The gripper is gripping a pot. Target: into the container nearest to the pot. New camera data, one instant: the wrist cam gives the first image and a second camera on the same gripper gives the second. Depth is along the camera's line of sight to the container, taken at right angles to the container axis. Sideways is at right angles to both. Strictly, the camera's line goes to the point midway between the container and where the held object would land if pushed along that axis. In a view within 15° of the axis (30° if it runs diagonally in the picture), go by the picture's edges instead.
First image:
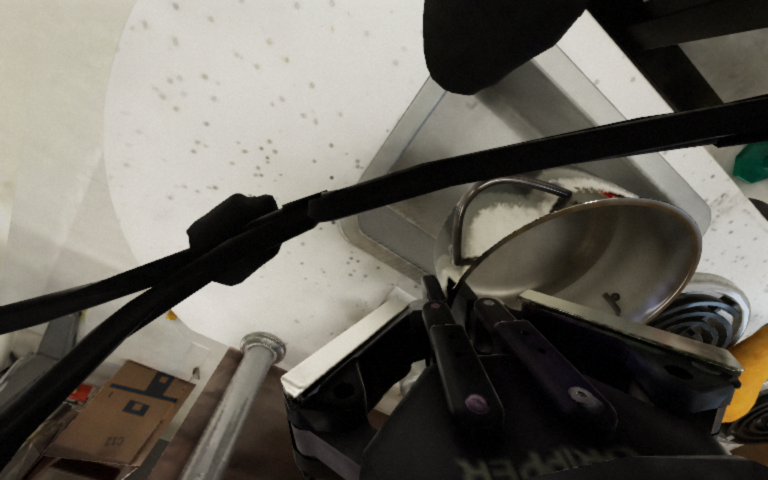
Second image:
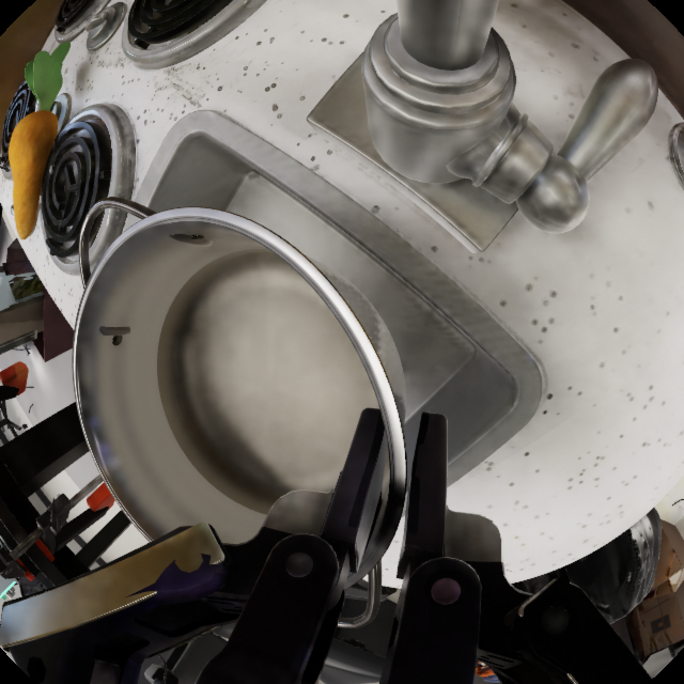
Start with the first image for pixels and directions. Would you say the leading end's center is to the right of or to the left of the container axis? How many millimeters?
10.9 mm left
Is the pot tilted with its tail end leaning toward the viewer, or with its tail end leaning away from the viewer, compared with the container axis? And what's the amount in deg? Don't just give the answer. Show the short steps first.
Leading end at (513, 237)
50 mm back along its center line: (551, 289)
If it were straight, that would be at (549, 278)
The difference has a component of 11.0 px away from the viewer
At about 1.39 px/mm, that's 11.0 / 1.39 = 7.9 mm
Its tail end leans asin(7.9 / 50) = 9° that way, so its leading end points toward the viewer
So: 9° away
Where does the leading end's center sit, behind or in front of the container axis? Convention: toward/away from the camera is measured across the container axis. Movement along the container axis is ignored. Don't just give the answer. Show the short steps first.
The first image: leading end at (513, 237), container at (523, 226)
The second image: leading end at (272, 387), container at (260, 360)
Let g be the gap along the axis, d the offset away from the first image's camera, and s the offset to the right in the first image
s ≈ -10.9 mm
In the first image it looks 1.6 mm out along the axis: 0.58 g + 0.82 d + 0.03 s = 1.6
In the second image it looks 12.9 mm across the axis (down is positive): -0.99 d + 0.14 s = 12.9
Solving: g = 23.9 mm, d = -14.6 mm
So: in front
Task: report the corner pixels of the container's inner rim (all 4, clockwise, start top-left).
(494, 22), (697, 227), (539, 343), (349, 225)
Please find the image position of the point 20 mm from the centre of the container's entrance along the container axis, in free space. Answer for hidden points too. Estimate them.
(535, 237)
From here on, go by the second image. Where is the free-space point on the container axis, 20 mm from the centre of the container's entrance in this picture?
(241, 374)
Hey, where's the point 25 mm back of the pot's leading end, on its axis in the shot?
(240, 404)
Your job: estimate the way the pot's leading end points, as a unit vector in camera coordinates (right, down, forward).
[0.29, -0.13, 0.95]
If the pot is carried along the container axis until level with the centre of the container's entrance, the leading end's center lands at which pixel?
(292, 367)
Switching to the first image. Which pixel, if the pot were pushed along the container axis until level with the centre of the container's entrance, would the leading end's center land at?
(500, 224)
